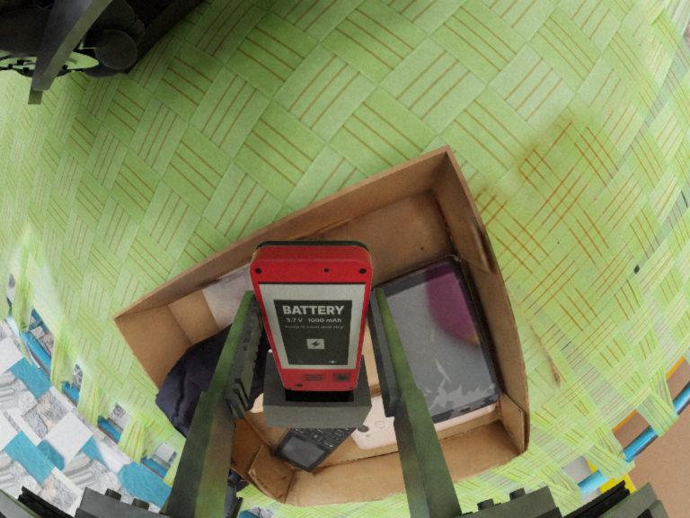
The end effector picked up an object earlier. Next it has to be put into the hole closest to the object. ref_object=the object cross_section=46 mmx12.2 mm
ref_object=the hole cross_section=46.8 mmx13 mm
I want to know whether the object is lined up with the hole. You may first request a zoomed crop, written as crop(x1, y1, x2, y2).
crop(210, 220, 450, 460)
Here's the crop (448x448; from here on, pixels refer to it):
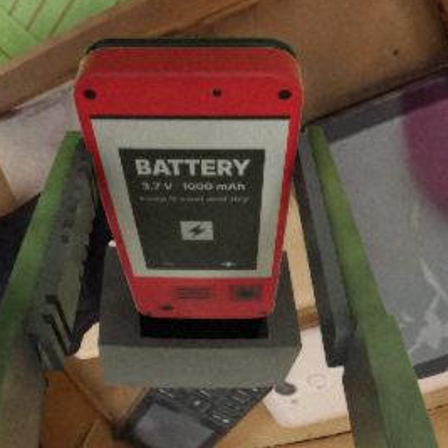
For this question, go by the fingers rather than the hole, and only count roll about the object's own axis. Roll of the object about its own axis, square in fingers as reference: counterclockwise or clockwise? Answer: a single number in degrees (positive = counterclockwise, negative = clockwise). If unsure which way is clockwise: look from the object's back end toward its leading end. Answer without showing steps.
-2
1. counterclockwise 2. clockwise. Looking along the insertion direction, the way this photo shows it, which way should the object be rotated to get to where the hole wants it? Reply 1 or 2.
1
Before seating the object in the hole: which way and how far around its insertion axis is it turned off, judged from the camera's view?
clockwise 3°
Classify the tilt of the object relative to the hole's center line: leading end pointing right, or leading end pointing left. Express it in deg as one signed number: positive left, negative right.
-6
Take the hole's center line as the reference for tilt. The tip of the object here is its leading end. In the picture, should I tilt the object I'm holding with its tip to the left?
Yes
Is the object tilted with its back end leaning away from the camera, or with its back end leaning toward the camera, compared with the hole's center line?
toward
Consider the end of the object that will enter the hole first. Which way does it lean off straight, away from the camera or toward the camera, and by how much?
Away from the camera, 6°
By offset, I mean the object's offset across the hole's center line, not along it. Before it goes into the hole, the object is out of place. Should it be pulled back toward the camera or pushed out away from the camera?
Pulled back
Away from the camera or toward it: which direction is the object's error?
Away from the camera.
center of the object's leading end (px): (205, 303)
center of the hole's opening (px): (203, 323)
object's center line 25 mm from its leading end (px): (202, 270)
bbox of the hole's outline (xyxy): [138, 306, 269, 338]
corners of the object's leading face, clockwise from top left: (149, 287), (263, 288), (264, 319), (147, 318)
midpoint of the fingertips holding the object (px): (193, 153)
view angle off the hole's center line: 28°
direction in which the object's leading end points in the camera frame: [-0.03, 0.75, 0.66]
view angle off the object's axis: 25°
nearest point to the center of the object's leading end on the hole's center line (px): (206, 308)
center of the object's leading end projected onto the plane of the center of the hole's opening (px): (203, 319)
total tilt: 8°
